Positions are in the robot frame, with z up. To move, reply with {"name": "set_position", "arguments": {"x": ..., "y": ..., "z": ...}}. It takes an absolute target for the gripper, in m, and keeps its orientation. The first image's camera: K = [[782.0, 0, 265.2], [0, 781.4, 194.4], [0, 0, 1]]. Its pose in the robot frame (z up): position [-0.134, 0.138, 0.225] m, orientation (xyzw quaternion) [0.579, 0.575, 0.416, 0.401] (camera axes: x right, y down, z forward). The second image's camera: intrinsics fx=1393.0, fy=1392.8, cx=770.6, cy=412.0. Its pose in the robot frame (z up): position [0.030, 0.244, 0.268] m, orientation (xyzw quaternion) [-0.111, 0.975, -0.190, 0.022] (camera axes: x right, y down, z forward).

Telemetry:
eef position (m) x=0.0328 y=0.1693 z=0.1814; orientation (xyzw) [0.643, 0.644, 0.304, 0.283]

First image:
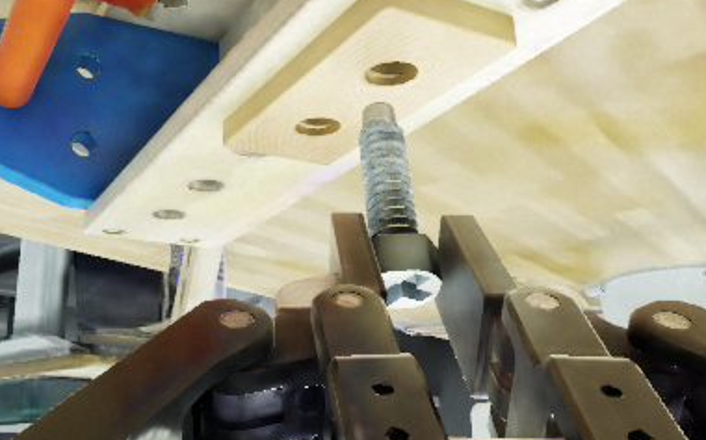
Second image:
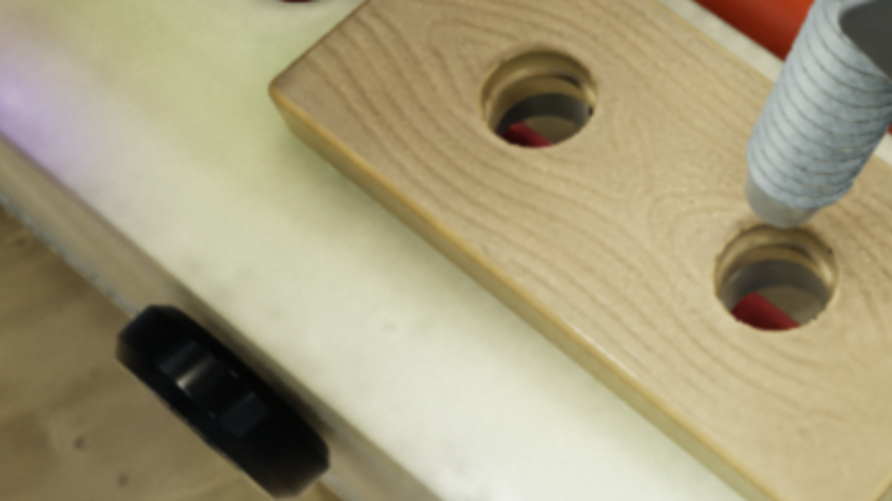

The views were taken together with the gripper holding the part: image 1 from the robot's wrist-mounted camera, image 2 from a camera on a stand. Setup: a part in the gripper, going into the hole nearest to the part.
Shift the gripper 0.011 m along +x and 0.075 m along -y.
{"name": "set_position", "arguments": {"x": 0.0438, "y": 0.0943, "z": 0.1814}}

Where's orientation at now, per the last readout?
[0.643, 0.644, 0.304, 0.283]
